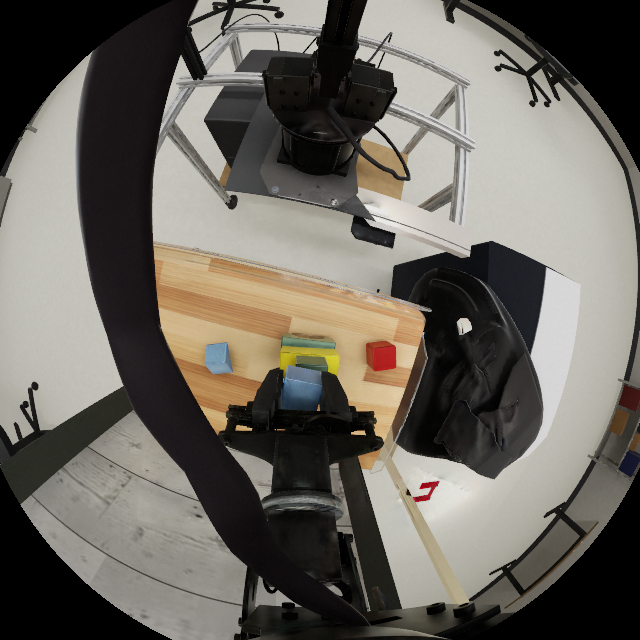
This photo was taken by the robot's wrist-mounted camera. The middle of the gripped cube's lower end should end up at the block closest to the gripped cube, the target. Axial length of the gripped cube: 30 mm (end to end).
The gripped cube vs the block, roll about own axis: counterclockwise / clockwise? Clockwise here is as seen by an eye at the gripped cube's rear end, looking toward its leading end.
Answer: clockwise
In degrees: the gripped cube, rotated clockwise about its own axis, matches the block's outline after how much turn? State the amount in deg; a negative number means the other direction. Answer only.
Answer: -9
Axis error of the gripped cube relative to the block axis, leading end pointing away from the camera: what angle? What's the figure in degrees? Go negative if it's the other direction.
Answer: -1
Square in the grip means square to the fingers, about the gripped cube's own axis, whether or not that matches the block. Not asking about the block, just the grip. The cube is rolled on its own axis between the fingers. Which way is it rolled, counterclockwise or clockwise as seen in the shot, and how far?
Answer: Clockwise, 9°
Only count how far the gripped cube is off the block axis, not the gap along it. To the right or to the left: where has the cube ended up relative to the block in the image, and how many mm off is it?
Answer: To the left, 9.0 mm
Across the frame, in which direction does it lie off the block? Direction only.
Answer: left
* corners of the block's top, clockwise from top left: [295, 363], [328, 365], [326, 396], [293, 394]
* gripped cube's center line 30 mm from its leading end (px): [300, 398]
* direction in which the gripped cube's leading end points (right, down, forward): [-0.08, -0.13, 0.99]
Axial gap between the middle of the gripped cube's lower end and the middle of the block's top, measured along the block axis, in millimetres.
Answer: Unclear at this size: probably 1 to 24 mm. A closer look would help.
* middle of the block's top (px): [310, 380]
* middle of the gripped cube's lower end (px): [300, 383]
